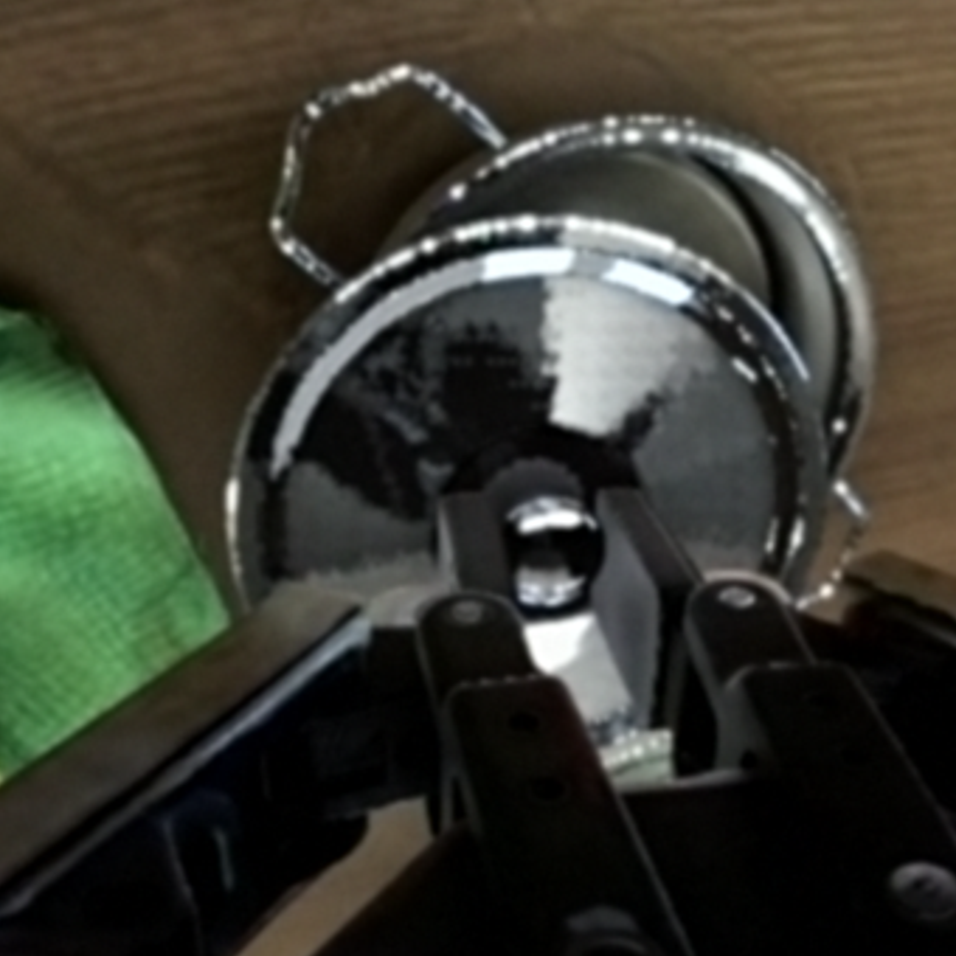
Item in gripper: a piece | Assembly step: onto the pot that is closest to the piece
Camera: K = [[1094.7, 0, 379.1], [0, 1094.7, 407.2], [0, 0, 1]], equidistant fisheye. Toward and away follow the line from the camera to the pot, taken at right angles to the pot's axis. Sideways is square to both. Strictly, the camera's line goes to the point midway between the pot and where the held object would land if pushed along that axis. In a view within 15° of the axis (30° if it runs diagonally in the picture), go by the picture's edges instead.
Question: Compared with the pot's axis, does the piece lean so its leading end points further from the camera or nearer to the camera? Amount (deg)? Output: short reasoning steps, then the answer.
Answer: If it were straight, the piece would be seen about 36° from end-on
It's seen about 25° from end-on
Its rear end leans 36 - 25 = 11° nearer to the camera, so its leading end points further from the camera
Final answer: Further, 11°
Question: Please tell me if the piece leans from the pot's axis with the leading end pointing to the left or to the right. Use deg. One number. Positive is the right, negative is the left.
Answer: 2
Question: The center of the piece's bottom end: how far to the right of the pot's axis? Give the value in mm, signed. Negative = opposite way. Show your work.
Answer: Leading end at (537, 522), pot at (630, 411)
Gap along the axis ≈ 12.6 mm
Pushed straight on, it lands at (517, 484)
Its miss has a component of 135.1 px to the left
Scale that way ≈ 5.91 px/mm
Offset = 135.1 / 5.91 = 22.9 mm
Final answer: -22.9
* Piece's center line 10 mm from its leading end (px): (548, 548)
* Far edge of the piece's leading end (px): (678, 723)
